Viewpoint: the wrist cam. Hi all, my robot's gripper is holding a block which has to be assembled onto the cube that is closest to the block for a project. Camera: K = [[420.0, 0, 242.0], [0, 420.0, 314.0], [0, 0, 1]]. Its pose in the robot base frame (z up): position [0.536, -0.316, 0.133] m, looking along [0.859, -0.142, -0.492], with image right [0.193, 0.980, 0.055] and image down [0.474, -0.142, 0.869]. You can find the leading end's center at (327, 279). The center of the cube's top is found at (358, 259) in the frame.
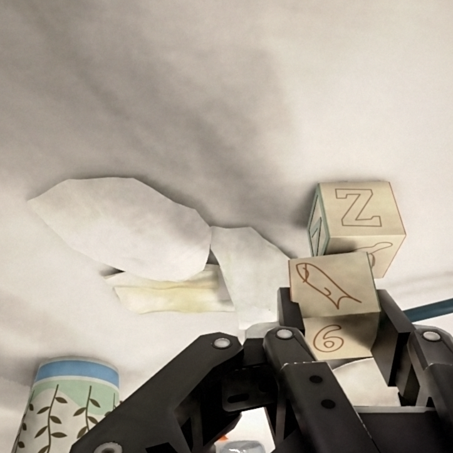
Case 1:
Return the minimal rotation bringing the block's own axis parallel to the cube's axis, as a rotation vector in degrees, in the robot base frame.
[-2, 8, 0]
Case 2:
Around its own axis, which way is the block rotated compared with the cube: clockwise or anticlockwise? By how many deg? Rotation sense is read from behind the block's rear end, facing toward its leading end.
Anticlockwise, 11.1°
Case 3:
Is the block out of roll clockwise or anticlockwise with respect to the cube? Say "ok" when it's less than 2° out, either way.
Anticlockwise
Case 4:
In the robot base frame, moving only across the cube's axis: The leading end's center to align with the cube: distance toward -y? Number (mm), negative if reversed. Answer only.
-13.5
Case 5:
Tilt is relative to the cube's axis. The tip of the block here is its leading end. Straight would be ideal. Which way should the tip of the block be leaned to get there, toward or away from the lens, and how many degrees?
Toward the lens, 8.6°
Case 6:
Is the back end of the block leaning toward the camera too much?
Yes
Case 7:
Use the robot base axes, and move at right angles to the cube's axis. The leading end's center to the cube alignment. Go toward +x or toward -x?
-x
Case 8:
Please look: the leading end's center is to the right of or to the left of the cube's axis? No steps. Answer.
Left
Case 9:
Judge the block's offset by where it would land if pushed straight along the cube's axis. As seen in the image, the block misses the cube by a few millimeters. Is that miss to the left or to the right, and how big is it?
To the left, 13.7 mm
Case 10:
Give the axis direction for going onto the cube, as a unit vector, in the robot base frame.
[0.00, 0.00, -1.00]
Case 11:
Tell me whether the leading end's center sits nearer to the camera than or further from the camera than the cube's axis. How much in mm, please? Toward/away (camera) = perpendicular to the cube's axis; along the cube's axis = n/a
Further, 0.8 mm
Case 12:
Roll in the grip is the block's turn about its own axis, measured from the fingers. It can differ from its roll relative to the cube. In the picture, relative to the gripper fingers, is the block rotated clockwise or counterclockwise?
It's rotated counterclockwise.
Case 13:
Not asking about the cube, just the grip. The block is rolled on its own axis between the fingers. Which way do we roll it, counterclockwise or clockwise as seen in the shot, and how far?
Clockwise, 9.9°
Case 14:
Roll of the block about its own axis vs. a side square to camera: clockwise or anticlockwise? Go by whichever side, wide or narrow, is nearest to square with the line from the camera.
Clockwise
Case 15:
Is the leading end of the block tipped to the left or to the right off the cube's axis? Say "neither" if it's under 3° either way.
neither
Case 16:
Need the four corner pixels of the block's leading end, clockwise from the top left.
(287, 258), (367, 250), (363, 298), (293, 305)
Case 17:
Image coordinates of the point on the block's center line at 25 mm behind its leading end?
(334, 329)
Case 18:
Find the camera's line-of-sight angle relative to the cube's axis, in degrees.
55.6°
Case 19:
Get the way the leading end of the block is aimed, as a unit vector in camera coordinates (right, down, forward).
[0.02, -0.80, 0.61]
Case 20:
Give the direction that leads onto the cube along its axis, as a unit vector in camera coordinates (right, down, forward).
[-0.05, -0.87, 0.49]
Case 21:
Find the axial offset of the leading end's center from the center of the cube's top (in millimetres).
5.9 mm
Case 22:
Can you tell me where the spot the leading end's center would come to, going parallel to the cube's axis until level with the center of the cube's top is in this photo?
(325, 268)
